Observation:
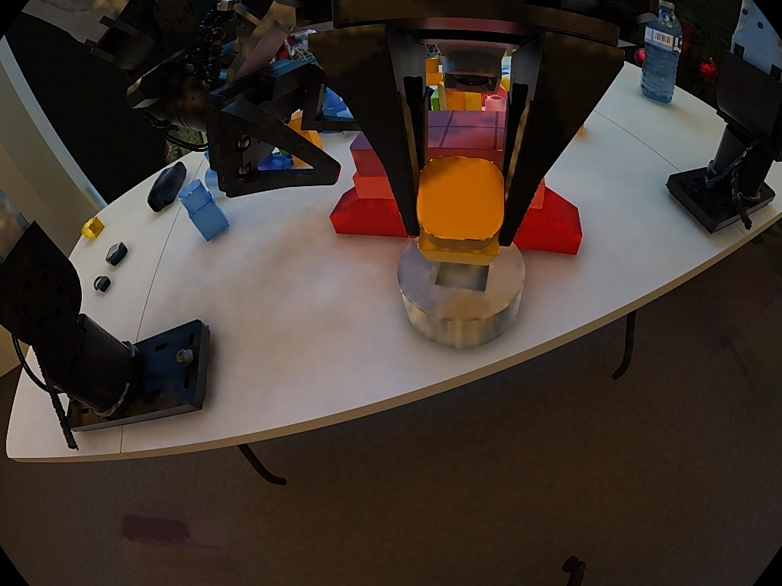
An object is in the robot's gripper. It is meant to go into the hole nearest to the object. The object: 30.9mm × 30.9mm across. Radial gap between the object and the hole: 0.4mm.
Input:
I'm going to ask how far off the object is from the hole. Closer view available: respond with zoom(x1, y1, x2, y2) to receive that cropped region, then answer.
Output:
zoom(320, 70, 600, 350)
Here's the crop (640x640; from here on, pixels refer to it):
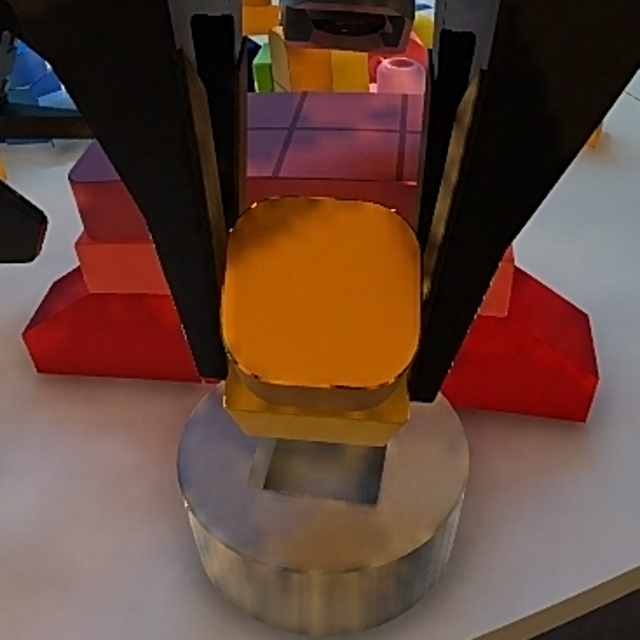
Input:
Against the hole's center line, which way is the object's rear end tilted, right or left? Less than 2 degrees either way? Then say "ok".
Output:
ok
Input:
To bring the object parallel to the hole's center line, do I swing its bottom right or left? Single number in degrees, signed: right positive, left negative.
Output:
+1
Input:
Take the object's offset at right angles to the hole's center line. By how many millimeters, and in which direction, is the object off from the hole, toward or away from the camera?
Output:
2.3 mm toward the camera
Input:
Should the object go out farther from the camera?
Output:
Yes
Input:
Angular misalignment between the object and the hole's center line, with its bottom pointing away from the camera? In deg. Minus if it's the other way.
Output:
+35
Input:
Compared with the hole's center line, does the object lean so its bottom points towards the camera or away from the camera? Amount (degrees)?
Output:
35 degrees away
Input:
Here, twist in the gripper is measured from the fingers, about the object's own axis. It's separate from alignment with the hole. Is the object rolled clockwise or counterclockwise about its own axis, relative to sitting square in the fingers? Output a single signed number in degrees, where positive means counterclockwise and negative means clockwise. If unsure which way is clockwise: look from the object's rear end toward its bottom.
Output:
+2
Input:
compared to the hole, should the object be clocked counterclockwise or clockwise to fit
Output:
clockwise
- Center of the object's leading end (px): [319, 370]
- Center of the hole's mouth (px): [322, 445]
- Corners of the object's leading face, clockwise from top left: [254, 298], [393, 307], [386, 447], [243, 435]
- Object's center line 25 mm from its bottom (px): [320, 343]
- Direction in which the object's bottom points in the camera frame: [0.20, 0.01, 0.98]
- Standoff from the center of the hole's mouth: 27.6 mm
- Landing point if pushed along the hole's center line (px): [323, 452]
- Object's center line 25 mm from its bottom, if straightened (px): [313, 277]
